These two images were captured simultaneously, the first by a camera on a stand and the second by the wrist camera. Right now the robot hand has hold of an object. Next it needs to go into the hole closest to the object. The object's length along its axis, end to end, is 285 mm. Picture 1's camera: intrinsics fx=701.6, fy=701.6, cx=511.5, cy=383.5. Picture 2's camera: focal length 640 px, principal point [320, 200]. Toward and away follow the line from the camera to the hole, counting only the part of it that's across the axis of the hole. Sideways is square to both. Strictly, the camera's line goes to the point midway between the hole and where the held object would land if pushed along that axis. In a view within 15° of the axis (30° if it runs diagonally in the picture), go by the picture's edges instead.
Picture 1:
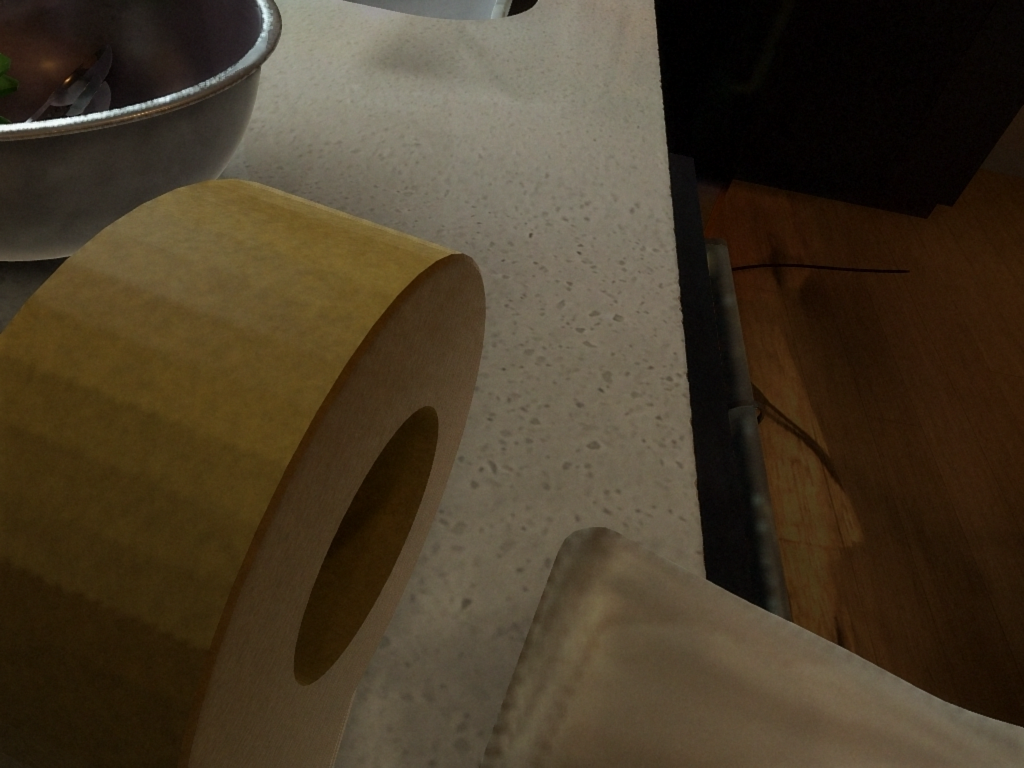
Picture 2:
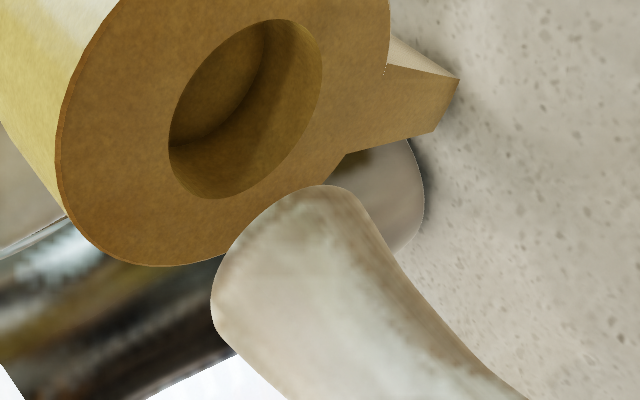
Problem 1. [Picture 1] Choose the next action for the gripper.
Move the object 1.02 cm toward the top of the picture and 1.92 cm away from the viewer. Then guide it straight in.
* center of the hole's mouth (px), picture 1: [377, 538]
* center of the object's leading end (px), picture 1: [511, 673]
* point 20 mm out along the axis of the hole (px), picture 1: [489, 584]
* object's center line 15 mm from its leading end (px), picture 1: [621, 720]
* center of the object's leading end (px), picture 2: [276, 255]
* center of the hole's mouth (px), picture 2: [250, 116]
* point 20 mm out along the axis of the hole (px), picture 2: [300, 160]
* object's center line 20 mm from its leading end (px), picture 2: [331, 312]
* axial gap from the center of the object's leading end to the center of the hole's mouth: 2.78 cm
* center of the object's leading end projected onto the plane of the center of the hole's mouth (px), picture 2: [211, 187]
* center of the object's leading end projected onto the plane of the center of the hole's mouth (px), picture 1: [319, 592]

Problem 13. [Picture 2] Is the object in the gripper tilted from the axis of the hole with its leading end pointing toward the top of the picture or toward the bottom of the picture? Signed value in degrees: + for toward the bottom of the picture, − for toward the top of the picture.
-0.2

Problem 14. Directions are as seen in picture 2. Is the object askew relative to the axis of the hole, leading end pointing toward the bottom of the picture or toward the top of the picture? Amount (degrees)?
0.2° up
